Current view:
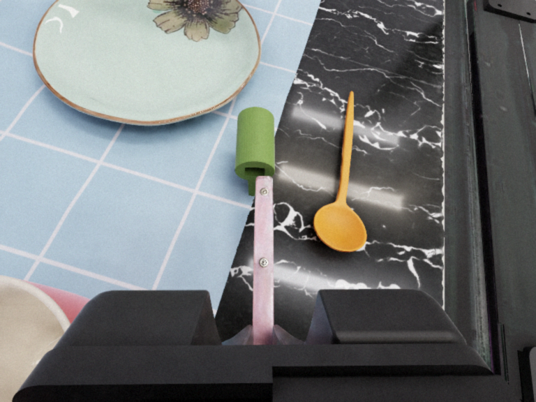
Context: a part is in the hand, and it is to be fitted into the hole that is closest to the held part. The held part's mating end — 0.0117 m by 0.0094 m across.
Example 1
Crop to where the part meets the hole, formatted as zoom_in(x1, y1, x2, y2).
zoom_in(210, 150, 310, 250)
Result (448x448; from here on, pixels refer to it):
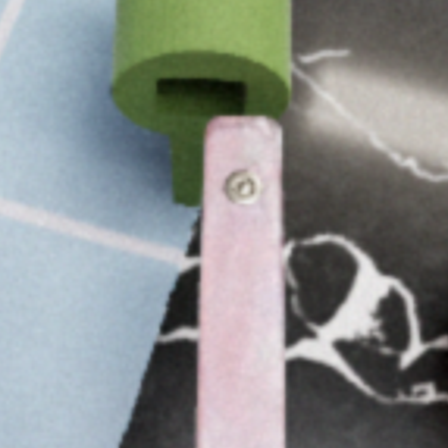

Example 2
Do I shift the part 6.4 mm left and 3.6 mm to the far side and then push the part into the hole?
No. Roll the part 3° clockwise, as seen from its back end. Then make that move, and guide it straight in.

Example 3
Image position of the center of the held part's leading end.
(242,126)

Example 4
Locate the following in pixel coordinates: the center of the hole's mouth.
(201,97)

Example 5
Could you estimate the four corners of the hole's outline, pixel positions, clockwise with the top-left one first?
(156,76), (250,80), (243,118), (154,114)

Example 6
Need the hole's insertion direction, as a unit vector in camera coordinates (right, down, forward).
[0.00, -0.91, 0.41]

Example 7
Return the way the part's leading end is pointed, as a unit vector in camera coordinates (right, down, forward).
[0.00, -0.91, 0.41]

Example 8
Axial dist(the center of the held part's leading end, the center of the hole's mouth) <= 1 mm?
No

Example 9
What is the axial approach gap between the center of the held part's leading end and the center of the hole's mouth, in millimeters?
7.0

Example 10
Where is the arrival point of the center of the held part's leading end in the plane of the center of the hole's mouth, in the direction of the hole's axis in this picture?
(242,86)

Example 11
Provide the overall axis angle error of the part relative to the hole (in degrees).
0
